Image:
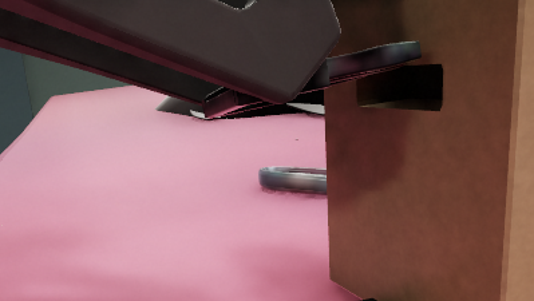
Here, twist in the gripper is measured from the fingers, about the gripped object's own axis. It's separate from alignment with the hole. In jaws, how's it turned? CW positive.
-2°
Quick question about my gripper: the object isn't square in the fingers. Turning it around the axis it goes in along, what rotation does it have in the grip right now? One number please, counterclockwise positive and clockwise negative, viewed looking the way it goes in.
2°
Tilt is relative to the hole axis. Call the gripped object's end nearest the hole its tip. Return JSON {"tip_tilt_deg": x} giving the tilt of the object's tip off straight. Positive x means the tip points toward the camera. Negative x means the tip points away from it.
{"tip_tilt_deg": 2}
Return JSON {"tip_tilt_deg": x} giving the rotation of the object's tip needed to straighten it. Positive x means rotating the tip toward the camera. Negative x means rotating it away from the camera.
{"tip_tilt_deg": -2}
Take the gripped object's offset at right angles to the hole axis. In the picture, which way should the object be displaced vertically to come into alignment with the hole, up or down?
Down
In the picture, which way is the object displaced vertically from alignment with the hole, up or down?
Up
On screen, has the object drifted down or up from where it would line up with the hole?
Up
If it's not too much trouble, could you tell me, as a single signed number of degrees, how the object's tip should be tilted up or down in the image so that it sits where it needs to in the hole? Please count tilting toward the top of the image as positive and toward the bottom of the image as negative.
-3°
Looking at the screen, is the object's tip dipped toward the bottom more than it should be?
No
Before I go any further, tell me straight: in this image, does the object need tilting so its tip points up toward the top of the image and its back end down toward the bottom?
No
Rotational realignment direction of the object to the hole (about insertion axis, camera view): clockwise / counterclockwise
clockwise
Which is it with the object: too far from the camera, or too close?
Too close to the camera, 2.4 mm.
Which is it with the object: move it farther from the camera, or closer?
Move it farther from the camera, 2.4 mm.
